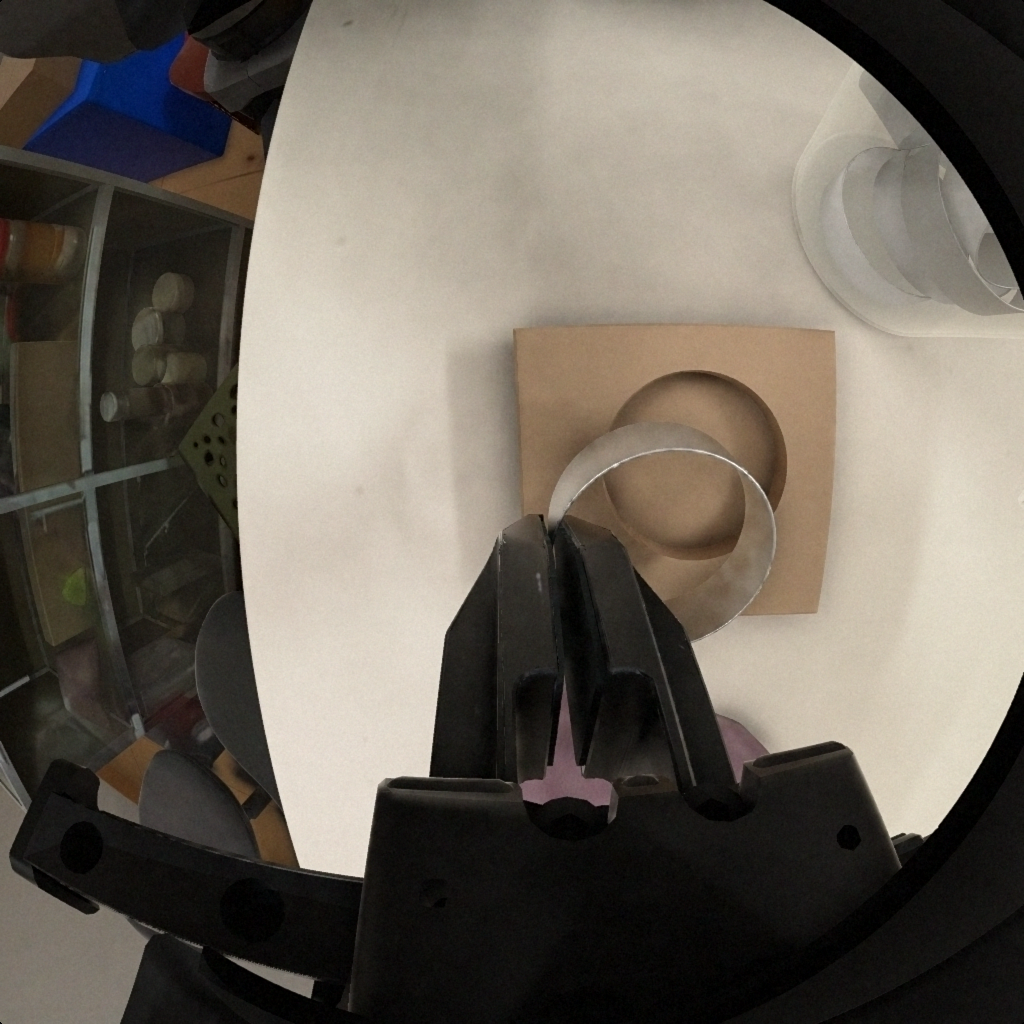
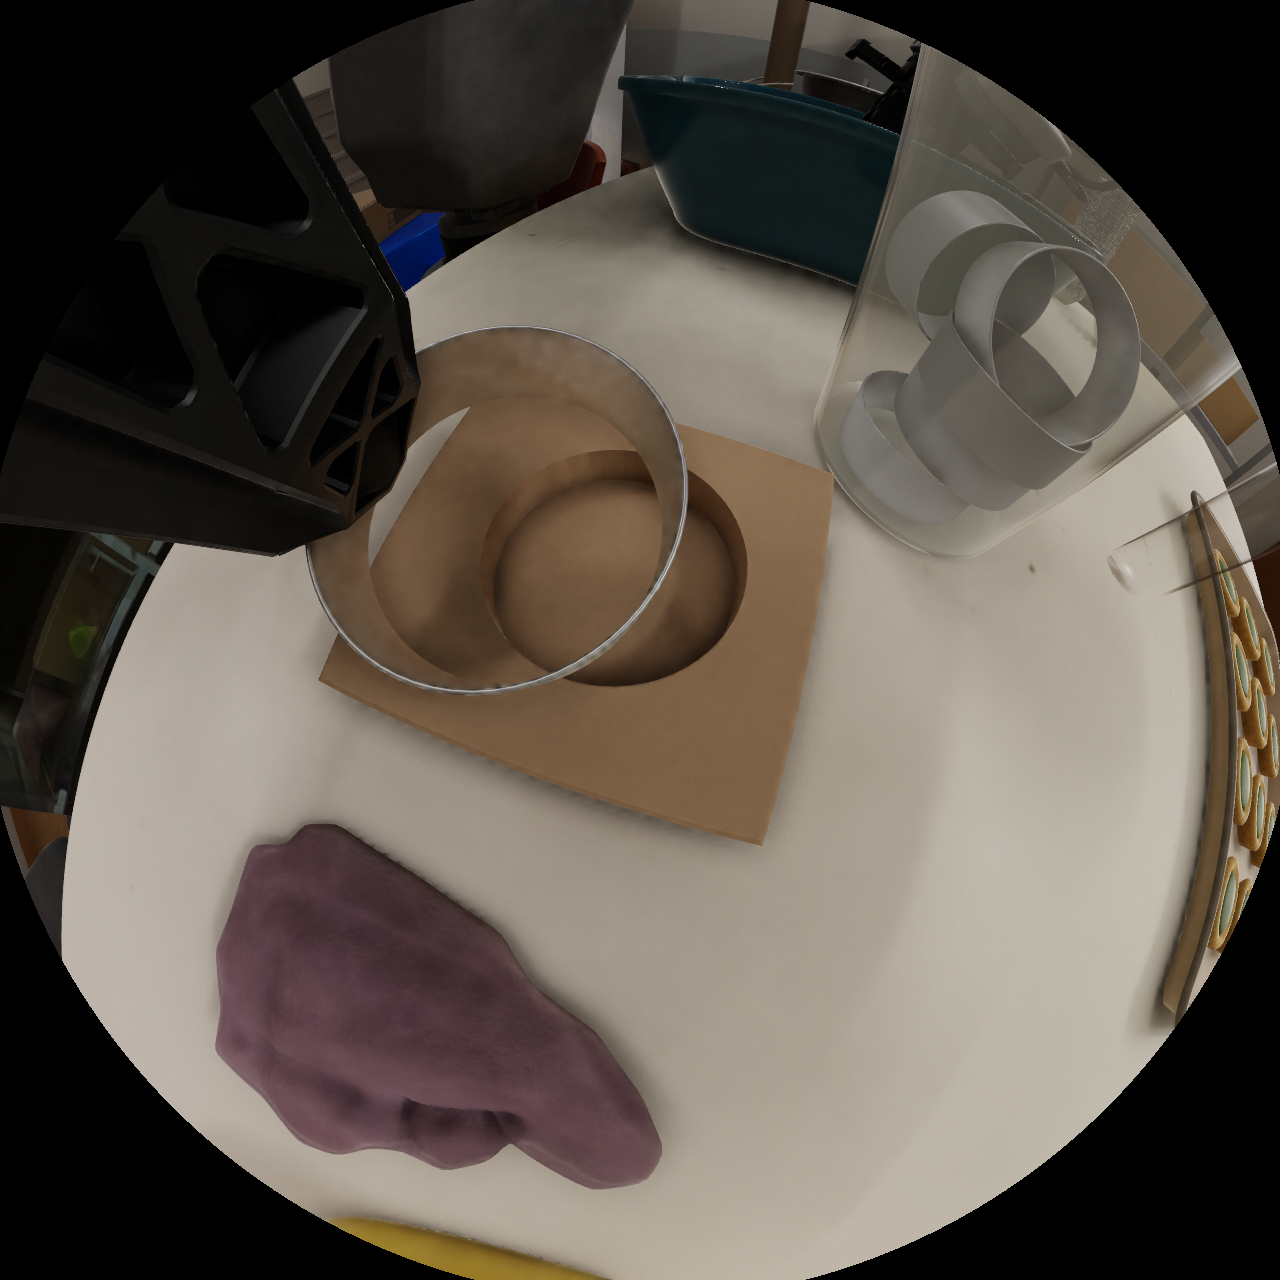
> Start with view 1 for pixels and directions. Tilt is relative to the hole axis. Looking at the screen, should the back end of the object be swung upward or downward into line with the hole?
upward
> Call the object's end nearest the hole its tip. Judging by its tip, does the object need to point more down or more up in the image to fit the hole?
down
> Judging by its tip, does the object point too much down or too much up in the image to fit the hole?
up
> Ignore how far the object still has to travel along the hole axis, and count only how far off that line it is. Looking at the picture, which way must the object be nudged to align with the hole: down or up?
Up
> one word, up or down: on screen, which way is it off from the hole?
down
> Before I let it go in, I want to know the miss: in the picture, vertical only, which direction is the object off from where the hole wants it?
Down
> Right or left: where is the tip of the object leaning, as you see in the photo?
left
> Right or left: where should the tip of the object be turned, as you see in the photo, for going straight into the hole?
right
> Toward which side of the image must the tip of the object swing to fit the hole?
Right
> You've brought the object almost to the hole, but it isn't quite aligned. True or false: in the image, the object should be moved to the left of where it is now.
False
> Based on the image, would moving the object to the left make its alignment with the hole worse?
Yes
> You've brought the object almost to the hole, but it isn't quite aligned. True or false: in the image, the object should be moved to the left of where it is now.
False
